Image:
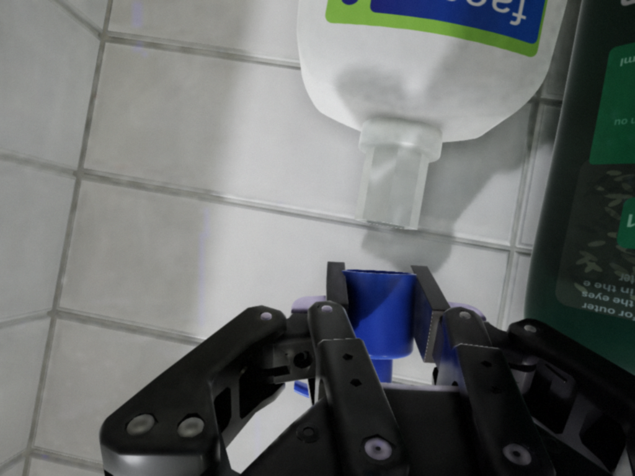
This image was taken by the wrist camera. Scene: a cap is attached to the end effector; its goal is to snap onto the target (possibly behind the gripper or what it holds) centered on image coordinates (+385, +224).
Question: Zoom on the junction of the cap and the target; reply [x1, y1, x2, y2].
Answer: [290, 160, 520, 390]
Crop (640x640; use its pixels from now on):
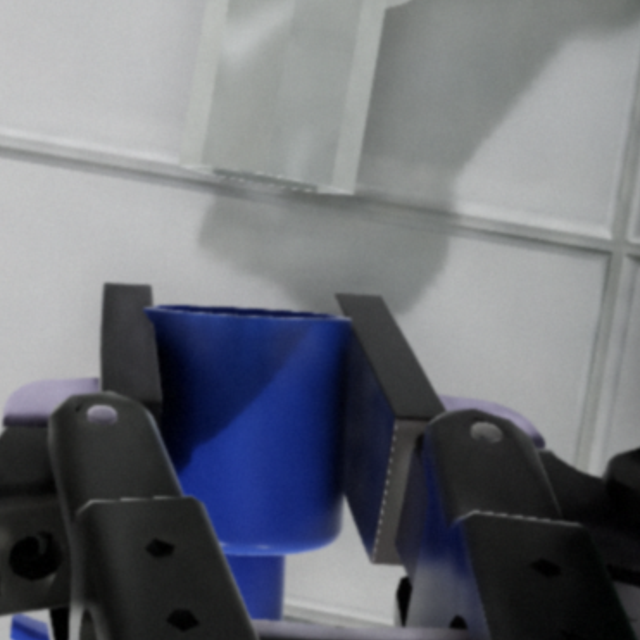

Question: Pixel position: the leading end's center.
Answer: (245, 311)

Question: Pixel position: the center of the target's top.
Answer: (264, 179)

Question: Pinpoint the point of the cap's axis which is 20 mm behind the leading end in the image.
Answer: (239, 452)

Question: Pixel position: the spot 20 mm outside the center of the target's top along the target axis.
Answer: (240, 316)

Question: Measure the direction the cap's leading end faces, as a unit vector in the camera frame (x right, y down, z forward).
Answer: [0.05, -1.00, 0.03]

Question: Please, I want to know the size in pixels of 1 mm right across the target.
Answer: 7.0

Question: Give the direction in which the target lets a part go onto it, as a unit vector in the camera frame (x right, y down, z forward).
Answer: [0.17, -0.98, 0.01]

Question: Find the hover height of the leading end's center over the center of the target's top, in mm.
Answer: 19.1

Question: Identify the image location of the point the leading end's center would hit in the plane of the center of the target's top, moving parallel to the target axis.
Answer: (268, 180)

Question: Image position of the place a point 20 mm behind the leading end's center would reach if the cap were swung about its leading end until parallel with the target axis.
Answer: (221, 449)

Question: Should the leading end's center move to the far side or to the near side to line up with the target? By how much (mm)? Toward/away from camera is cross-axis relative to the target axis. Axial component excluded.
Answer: Can't tell exactly from this view: probably between 11.0 mm to the near side and 5.0 mm to the far side. A closer look or another angle would help.

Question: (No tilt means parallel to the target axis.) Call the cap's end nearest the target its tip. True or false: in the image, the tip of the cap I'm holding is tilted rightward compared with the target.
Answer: False

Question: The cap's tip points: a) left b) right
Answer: a

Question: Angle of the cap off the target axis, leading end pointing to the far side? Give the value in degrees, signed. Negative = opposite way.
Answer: 0
